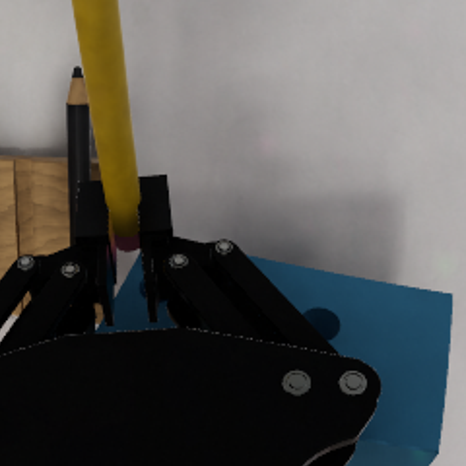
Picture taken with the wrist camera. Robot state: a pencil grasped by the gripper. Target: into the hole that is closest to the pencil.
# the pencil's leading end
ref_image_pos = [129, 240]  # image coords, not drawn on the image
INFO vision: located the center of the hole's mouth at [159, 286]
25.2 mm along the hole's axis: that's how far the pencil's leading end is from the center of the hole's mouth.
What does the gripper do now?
Tilt the pencil's rear end 8° away from the camera, pivoting on its leading end. Shift the pencil 6.7 mm right and 3.5 mm away from the camera. Then guide it straight in.
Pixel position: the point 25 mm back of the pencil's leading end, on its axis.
[120, 177]
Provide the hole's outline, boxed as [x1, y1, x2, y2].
[138, 271, 179, 302]
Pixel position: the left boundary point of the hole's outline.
[138, 288]
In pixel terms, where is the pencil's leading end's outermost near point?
[130, 253]
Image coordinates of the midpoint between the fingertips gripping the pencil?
[126, 196]
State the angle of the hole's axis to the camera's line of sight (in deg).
39
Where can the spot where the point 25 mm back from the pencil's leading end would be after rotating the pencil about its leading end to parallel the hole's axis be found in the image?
[119, 167]
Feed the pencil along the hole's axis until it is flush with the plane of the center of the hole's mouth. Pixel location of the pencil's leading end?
[137, 298]
